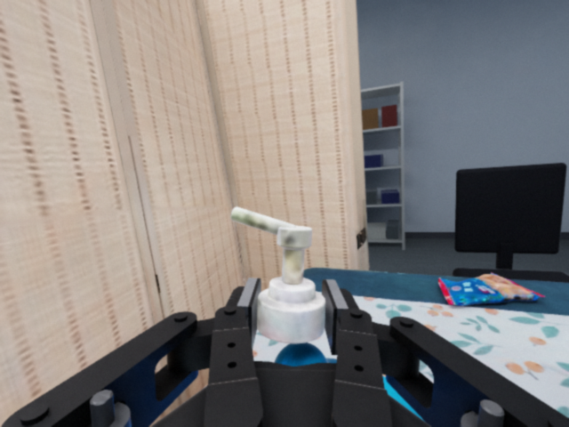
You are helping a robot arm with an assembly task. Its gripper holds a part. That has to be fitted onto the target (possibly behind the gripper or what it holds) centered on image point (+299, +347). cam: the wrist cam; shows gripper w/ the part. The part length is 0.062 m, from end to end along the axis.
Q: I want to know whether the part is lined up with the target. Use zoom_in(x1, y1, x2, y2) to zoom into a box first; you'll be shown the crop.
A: zoom_in(210, 240, 370, 400)
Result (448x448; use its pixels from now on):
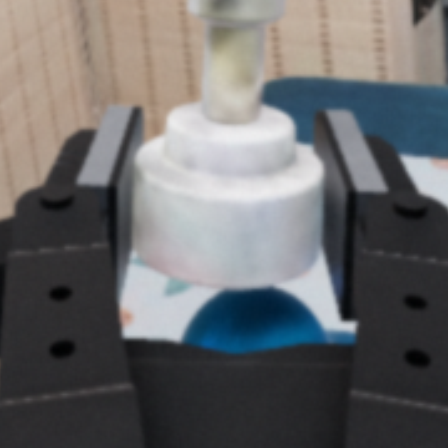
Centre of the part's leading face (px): (225, 242)
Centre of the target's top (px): (249, 300)
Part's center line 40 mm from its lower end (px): (235, 33)
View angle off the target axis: 54°
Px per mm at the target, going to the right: 5.4
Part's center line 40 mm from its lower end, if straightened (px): (206, 41)
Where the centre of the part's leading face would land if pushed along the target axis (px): (229, 282)
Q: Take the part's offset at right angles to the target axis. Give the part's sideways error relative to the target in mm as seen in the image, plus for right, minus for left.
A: -4 mm
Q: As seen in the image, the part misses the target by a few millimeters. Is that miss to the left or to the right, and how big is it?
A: To the left, 4 mm
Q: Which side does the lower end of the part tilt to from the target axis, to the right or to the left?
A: Left
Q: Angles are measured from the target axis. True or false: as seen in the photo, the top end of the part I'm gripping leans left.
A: False
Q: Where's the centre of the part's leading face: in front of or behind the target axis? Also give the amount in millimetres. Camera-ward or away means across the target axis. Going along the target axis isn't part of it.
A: Behind, 6 mm
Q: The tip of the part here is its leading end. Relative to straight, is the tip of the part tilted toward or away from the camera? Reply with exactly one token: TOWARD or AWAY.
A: TOWARD
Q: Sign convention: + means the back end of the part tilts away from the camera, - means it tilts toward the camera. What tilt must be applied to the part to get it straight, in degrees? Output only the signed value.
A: -7
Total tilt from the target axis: 10°
